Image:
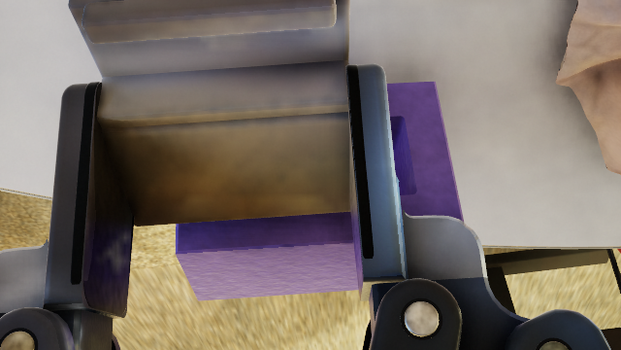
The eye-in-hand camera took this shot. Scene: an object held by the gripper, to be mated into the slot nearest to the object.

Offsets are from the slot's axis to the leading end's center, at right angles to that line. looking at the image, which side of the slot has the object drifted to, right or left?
left
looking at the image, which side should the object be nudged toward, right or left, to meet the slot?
right
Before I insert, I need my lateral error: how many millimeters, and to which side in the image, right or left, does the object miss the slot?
15 mm, left
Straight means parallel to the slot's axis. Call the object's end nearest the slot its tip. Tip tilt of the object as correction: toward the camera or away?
As correction, the tip should be tilted 6° away from the camera.
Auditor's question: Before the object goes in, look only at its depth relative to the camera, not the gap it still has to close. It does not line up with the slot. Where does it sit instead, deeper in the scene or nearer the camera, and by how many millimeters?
Nearer the camera, 10 mm
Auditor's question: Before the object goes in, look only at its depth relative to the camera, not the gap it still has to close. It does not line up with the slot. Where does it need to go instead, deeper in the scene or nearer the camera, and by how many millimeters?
Deeper in the scene, 10 mm
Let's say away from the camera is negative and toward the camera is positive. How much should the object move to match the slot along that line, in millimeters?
-10 mm
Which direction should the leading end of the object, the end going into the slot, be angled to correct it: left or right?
left
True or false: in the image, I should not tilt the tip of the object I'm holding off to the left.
False
